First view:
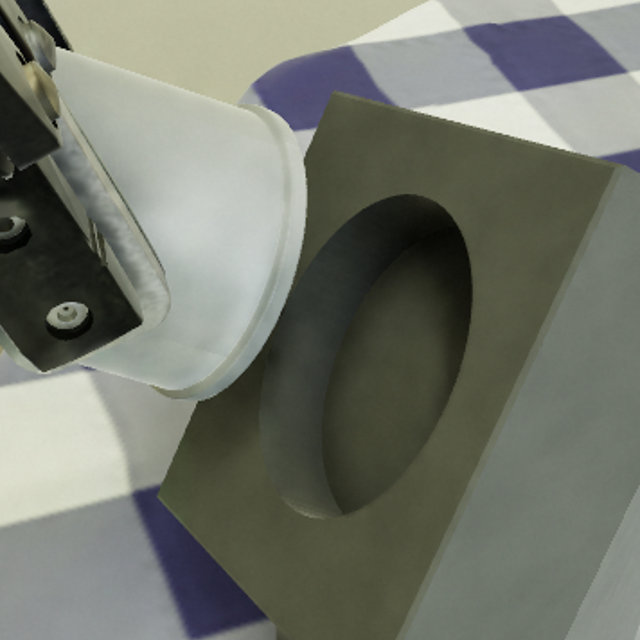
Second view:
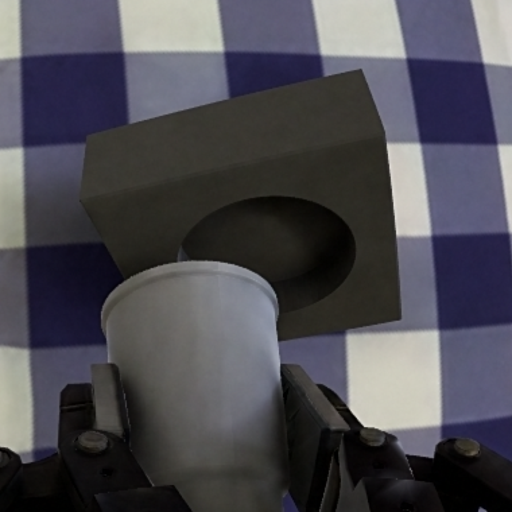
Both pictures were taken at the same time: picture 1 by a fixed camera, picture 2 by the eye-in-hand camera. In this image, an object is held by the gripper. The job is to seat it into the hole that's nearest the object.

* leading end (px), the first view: (218, 254)
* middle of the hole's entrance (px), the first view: (356, 353)
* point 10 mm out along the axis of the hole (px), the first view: (300, 331)
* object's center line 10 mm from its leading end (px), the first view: (160, 236)
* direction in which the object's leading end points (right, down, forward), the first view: [0.80, 0.20, 0.57]
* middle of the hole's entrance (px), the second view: (267, 261)
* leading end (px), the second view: (189, 314)
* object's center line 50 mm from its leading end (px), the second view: (203, 504)
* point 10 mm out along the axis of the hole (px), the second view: (270, 291)
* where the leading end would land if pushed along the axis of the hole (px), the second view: (189, 265)
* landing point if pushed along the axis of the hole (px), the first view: (305, 290)
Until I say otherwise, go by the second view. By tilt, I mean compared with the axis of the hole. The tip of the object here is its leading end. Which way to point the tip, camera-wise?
Away from the camera.
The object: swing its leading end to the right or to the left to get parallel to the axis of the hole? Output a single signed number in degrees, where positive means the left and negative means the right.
-3.7
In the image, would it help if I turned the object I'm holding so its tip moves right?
Yes
